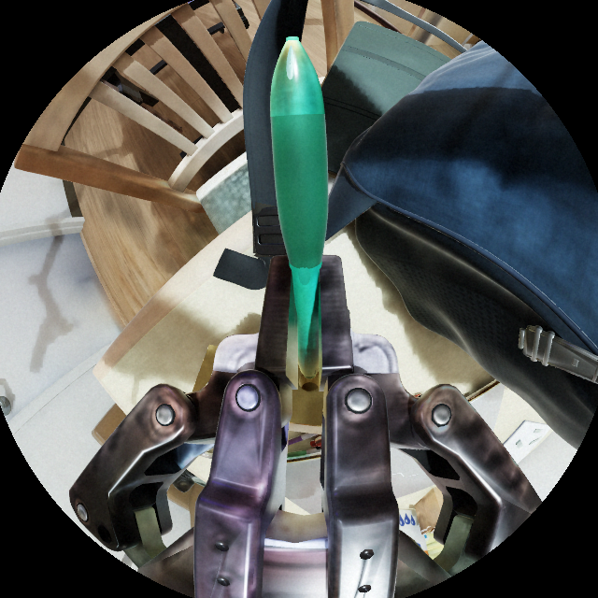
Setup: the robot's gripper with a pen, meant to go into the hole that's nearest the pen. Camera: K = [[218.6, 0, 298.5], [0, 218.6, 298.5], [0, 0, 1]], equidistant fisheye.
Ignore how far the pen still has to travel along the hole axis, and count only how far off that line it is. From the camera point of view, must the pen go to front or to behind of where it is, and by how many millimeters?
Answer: To front, 3.7 mm
